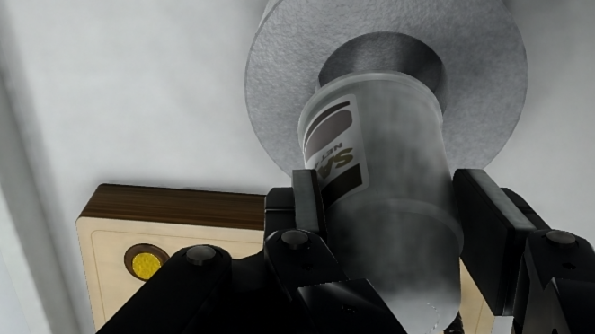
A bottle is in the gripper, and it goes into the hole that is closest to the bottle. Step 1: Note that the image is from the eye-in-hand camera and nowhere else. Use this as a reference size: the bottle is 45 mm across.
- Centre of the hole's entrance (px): [381, 94]
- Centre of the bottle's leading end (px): [368, 127]
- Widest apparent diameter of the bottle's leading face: 144 px
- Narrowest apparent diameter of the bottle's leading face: 108 px
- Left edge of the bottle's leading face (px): [298, 136]
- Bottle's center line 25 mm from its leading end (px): [379, 182]
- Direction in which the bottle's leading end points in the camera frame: [0.01, -0.66, 0.75]
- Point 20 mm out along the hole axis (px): [384, 120]
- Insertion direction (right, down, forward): [0.12, -0.50, 0.86]
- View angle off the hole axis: 25°
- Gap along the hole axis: 27 mm
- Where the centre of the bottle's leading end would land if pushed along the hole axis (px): [366, 91]
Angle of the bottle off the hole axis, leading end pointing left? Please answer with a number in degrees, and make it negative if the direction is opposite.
4
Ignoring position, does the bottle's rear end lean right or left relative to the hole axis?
Right
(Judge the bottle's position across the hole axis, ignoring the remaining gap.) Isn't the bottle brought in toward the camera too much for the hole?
Yes
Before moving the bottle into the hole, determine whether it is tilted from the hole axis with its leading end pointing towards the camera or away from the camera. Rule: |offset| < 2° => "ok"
Towards
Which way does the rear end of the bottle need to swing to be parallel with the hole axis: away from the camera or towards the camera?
Towards
